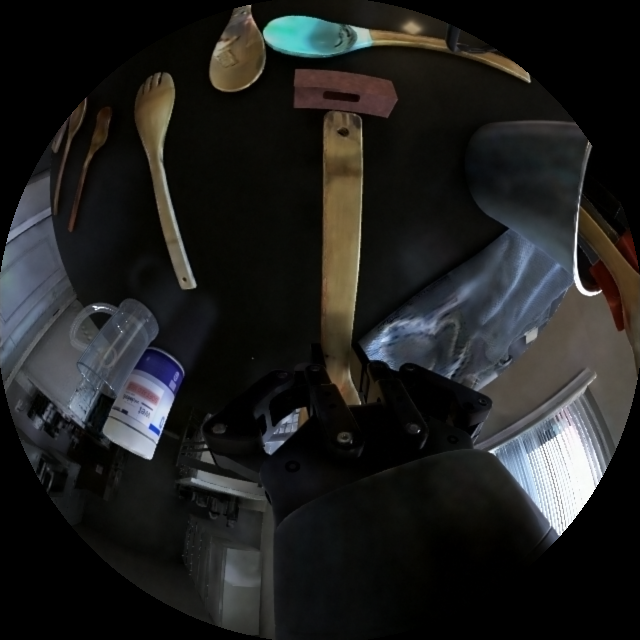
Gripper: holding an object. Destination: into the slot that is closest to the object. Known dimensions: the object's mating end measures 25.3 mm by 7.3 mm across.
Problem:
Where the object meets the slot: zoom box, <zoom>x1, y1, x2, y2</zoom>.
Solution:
<zoom>270, 60, 450, 240</zoom>
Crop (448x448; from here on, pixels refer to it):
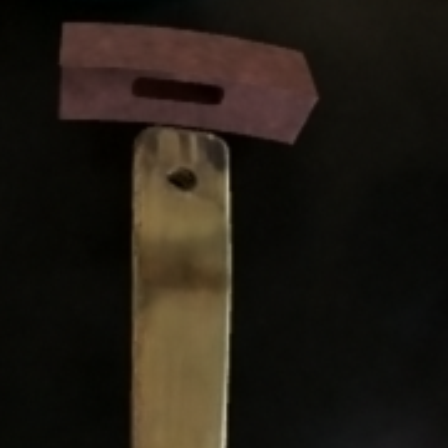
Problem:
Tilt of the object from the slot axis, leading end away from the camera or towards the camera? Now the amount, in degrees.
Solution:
Towards, 14.6 degrees
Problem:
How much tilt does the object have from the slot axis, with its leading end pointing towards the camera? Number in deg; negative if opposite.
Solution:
14.6
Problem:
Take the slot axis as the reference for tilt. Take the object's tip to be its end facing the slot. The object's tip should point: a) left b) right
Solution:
a
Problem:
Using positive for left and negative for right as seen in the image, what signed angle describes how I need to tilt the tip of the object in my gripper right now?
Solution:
4.4°
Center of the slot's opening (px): (178, 91)
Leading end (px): (182, 132)
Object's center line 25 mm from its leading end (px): (181, 206)
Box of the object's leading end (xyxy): [144, 123, 219, 142]
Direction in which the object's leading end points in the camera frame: [0.02, -0.94, -0.34]
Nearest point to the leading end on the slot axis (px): (182, 132)
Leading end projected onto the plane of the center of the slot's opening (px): (177, 91)
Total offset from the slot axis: 0 mm
